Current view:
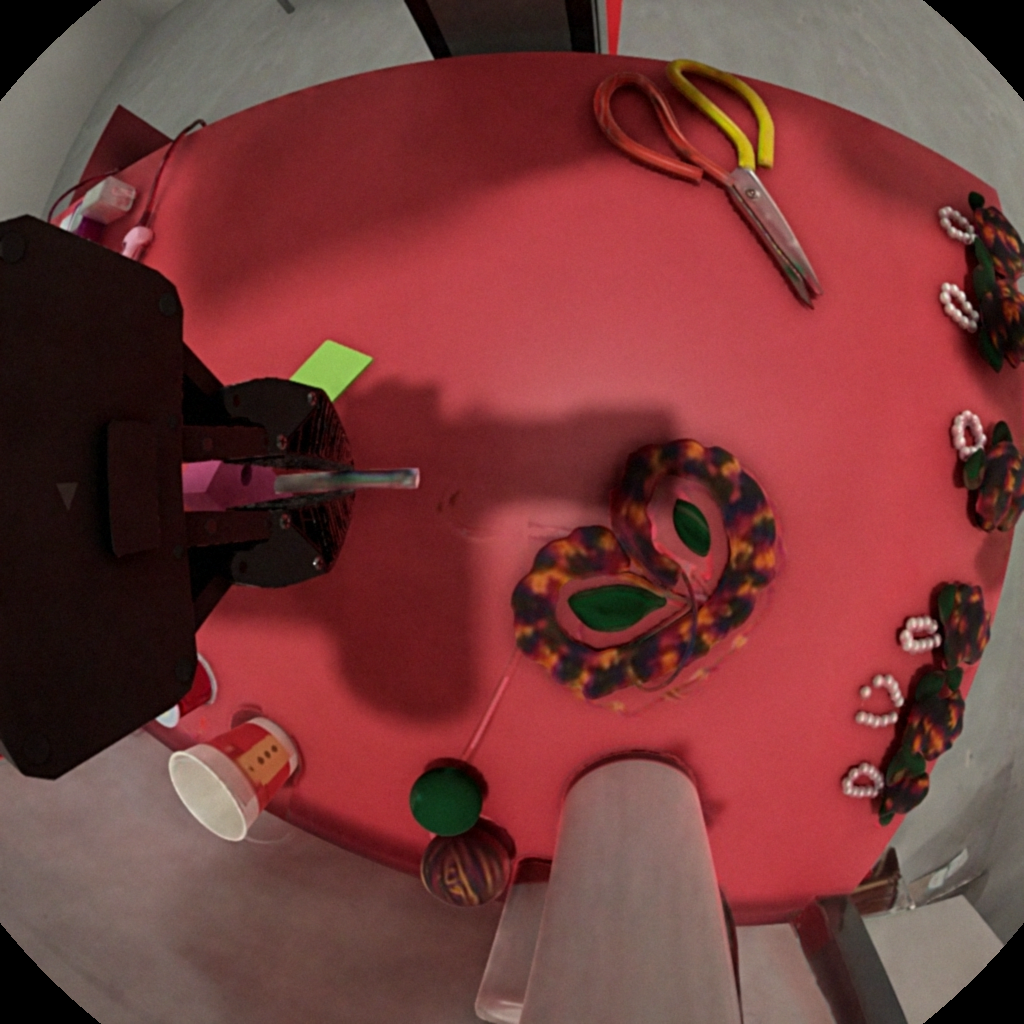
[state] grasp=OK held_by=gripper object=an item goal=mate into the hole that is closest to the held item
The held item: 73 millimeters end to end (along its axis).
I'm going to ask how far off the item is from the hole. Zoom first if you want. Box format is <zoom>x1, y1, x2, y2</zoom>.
<zoom>200, 430, 340, 570</zoom>
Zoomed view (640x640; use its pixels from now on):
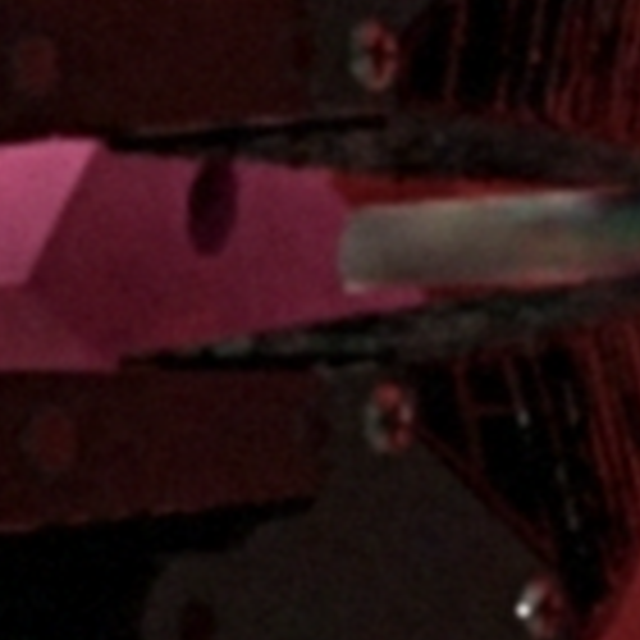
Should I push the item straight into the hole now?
No. Tilt the item's tail end 5° to the near side, pivoting on its leading end. Shift the item 5 mm toward the top of the picture and 2 mm to the far side. Then push it straight in.
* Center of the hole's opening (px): [213, 204]
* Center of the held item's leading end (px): [353, 249]
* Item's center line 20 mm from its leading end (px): [510, 241]
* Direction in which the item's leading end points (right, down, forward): [-0.99, 0.02, 0.10]
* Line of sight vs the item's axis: 55°
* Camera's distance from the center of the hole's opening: 24.4 cm
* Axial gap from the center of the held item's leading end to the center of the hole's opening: 23 mm
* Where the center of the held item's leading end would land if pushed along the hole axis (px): [203, 253]
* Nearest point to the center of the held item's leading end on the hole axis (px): [362, 197]
